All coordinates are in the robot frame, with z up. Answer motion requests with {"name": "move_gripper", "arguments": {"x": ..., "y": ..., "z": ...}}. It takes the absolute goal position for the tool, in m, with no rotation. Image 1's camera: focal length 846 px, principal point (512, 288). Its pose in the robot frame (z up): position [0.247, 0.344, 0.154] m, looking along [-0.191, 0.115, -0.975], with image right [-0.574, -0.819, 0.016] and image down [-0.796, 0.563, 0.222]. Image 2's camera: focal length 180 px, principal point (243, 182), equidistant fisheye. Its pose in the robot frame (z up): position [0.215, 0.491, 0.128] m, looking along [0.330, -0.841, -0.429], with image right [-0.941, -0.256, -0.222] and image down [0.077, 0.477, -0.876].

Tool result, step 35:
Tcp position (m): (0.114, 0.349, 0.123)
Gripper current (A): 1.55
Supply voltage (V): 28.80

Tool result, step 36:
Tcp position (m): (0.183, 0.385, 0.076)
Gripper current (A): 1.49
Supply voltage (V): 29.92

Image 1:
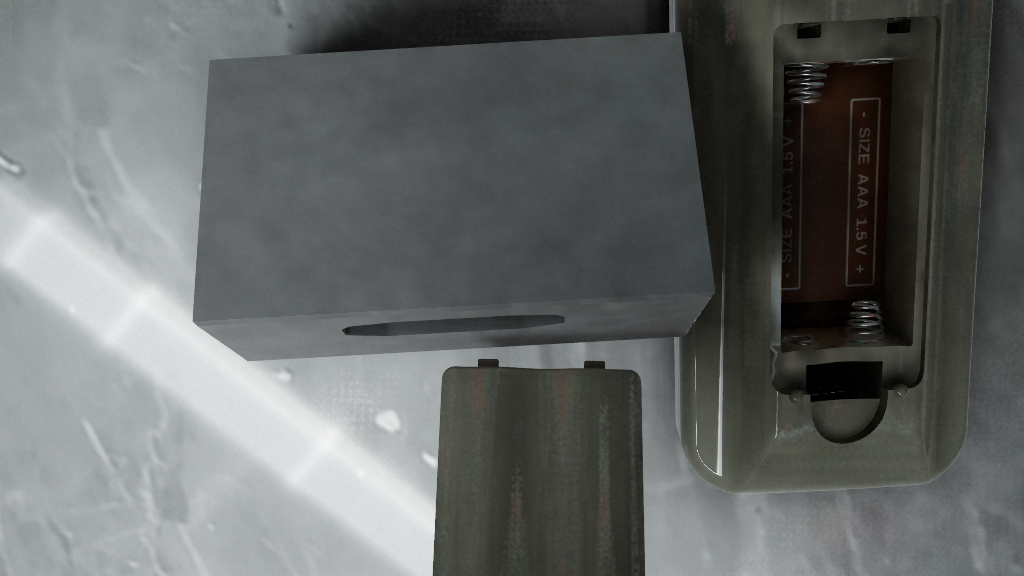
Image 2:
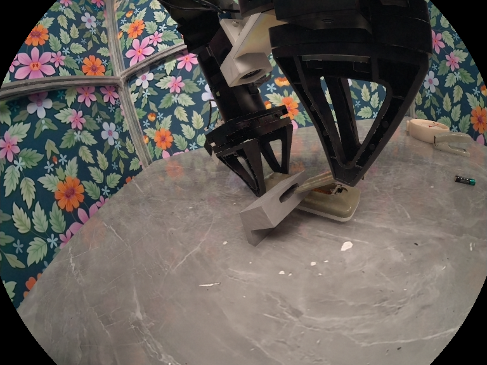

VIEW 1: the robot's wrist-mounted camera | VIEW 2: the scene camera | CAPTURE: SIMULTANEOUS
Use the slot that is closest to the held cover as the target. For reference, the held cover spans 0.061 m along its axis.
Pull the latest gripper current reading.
1.49 A

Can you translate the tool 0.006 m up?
{"name": "move_gripper", "arguments": {"x": 0.183, "y": 0.385, "z": 0.082}}

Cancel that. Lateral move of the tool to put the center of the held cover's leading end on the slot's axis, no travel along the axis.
{"name": "move_gripper", "arguments": {"x": 0.189, "y": 0.394, "z": 0.077}}

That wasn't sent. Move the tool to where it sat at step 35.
{"name": "move_gripper", "arguments": {"x": 0.114, "y": 0.349, "z": 0.123}}
